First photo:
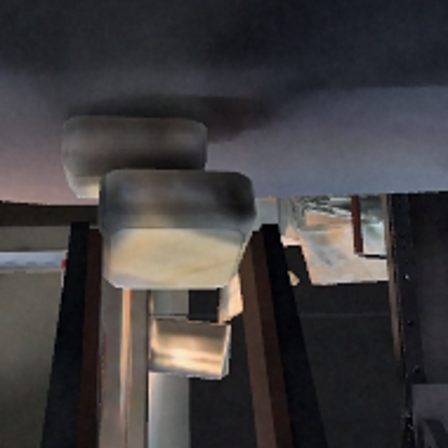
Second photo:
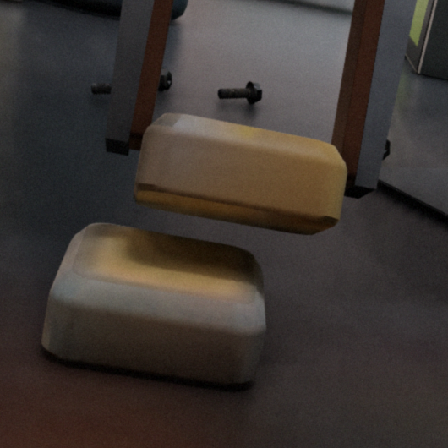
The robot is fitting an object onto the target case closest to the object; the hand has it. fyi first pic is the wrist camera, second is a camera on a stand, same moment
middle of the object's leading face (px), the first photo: [172, 210]
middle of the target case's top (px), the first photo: [132, 189]
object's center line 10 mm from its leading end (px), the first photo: [174, 248]
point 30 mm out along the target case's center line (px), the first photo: [130, 312]
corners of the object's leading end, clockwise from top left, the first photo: [99, 166], [256, 169], [231, 245], [101, 244]
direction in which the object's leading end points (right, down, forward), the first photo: [-0.05, -0.80, 0.59]
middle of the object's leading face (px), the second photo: [231, 214]
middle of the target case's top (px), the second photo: [168, 259]
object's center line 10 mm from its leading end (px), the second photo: [241, 157]
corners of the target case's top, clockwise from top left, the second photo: [86, 215], [257, 247], [259, 308], [63, 274]
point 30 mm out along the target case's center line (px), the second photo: [202, 82]
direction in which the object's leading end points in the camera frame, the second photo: [-0.16, 0.98, -0.08]
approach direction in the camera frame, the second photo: [-0.23, 0.93, 0.28]
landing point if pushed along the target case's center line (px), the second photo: [223, 251]
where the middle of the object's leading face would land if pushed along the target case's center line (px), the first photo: [172, 181]
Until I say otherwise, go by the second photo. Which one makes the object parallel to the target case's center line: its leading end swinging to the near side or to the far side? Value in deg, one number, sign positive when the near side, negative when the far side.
-22.0
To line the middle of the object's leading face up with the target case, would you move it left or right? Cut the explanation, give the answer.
left
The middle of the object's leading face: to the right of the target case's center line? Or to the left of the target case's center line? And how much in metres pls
right, 0.0088 m
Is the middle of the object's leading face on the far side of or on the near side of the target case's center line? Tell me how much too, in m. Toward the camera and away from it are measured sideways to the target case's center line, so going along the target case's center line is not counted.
far side, 0.0095 m
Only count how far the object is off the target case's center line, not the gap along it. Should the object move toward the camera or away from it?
toward
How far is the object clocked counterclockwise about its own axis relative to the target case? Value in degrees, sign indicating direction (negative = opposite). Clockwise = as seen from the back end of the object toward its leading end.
+1.4
